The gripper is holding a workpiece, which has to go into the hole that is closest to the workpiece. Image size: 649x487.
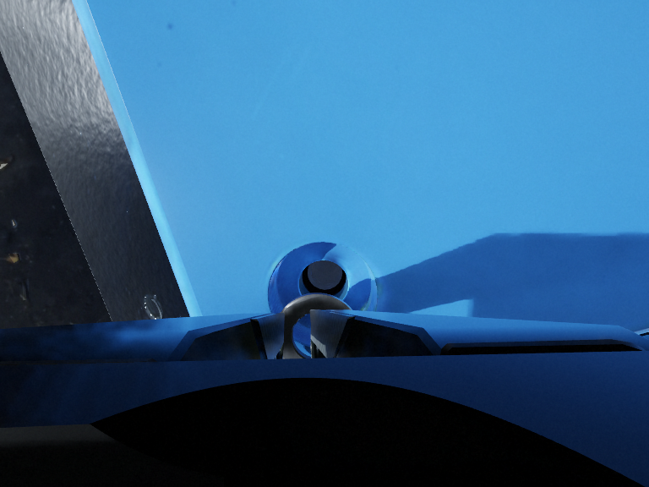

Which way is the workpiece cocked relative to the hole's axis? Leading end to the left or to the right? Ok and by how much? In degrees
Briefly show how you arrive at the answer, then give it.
Leading end at (317, 334)
10 mm back along its center line: (315, 348)
If it were straight, that would be at (316, 348)
The difference has a component of 0.6 px to the left
At about 3.19 px/mm, that's 0.6 / 3.19 = 0.2 mm
Its tail end leans asin(0.2 / 10) = 1° that way, so its leading end points to the right
Answer: right, 1 deg
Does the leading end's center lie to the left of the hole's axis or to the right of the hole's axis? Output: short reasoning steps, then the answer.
Leading end at (317, 334), hole at (322, 296)
Gap along the axis ≈ 6.5 mm
Pushed straight in, it lands at (318, 326)
Its miss has a component of 2.0 px to the left
Scale that way ≈ 2.71 px/mm
Offset = 2.0 / 2.71 = 0.7 mm
Answer: left
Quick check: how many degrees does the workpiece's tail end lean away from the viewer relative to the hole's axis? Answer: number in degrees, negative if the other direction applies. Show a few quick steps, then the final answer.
If it were straight, the workpiece would be seen about 25° from end-on
It's seen about 26° from end-on
Its tail end leans 26 - 25 = 1° away from the viewer, so its leading end points toward the viewer
Answer: 1
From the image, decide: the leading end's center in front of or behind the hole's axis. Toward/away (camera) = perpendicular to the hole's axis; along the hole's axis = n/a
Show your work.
Leading end at (317, 334), hole at (322, 296)
Gap along the axis ≈ 6.5 mm
Pushed straight in, it lands at (318, 326)
Its miss has a component of 30.1 px away from the viewer
Scale that way ≈ 2.61 px/mm
Offset = 30.1 / 2.61 = 11.5 mm
Answer: behind
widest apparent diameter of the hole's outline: 109 px
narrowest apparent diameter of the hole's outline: 104 px
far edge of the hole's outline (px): (318, 348)
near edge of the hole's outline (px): (327, 242)
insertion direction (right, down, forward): [0.02, -0.13, 0.99]
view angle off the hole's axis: 18 deg
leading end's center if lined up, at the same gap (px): (322, 302)
